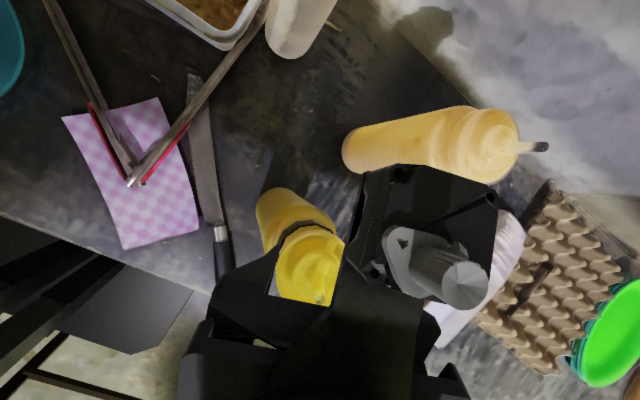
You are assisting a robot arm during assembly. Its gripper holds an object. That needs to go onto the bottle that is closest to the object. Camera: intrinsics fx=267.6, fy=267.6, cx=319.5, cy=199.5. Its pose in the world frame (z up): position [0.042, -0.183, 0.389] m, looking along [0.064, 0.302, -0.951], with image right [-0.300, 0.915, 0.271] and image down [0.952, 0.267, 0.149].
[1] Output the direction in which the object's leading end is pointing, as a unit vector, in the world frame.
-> [0.01, 0.19, -0.98]
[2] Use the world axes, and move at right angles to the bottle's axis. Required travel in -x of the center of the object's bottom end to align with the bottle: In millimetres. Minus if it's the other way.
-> 5.0
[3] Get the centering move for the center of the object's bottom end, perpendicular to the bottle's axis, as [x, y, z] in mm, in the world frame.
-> [-5.0, -2.2, 0.0]
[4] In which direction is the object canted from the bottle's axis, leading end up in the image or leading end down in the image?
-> Down
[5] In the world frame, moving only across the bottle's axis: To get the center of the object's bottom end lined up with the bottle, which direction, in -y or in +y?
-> -y
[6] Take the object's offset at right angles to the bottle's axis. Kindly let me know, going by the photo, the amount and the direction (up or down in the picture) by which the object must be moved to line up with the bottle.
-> Up, 5.5 mm
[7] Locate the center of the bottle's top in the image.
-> (310, 255)
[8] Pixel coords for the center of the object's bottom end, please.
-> (314, 266)
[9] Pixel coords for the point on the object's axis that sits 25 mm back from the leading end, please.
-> (316, 280)
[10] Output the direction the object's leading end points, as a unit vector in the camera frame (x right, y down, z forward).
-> [-0.09, -0.09, 0.99]
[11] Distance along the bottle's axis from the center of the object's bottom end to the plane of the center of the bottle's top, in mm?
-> 8.9 mm
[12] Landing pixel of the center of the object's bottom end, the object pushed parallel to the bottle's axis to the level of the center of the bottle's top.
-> (311, 262)
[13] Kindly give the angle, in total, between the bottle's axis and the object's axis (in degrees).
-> 11°
